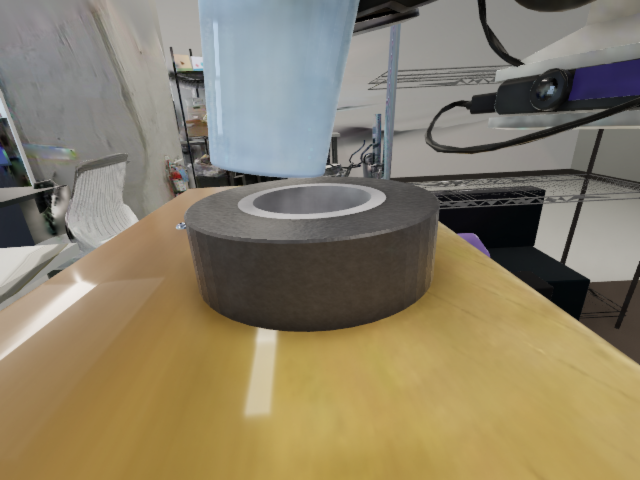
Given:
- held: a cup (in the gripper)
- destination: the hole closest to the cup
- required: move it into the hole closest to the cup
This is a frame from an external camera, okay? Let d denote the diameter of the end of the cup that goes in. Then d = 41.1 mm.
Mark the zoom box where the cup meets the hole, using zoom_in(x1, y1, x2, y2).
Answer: zoom_in(40, 0, 390, 350)
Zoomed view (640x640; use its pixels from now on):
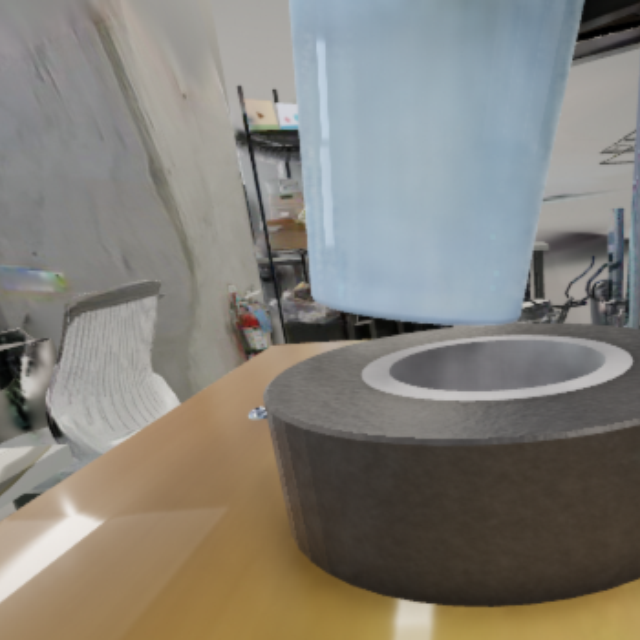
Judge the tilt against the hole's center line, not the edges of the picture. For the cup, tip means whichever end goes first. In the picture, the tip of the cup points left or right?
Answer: left
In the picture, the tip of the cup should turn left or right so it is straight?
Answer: right
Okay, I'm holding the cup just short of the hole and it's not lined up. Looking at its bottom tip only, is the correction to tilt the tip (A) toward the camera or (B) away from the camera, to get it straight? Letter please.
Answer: B
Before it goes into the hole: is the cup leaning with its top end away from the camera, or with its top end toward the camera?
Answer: away
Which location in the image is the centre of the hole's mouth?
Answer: (497, 361)
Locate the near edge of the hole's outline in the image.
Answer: (507, 390)
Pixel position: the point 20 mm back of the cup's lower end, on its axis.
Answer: (426, 195)
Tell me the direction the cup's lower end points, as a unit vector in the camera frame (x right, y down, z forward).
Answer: [-0.11, 0.94, 0.31]
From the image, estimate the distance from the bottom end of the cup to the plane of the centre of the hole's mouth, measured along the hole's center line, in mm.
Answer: 10.8
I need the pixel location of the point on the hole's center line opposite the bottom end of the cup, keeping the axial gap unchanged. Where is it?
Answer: (494, 305)
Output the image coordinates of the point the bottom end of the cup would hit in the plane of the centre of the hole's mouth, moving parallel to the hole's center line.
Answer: (424, 366)
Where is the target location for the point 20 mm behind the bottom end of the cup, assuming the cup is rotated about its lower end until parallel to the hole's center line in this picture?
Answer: (407, 194)
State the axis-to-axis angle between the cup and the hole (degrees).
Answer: 9
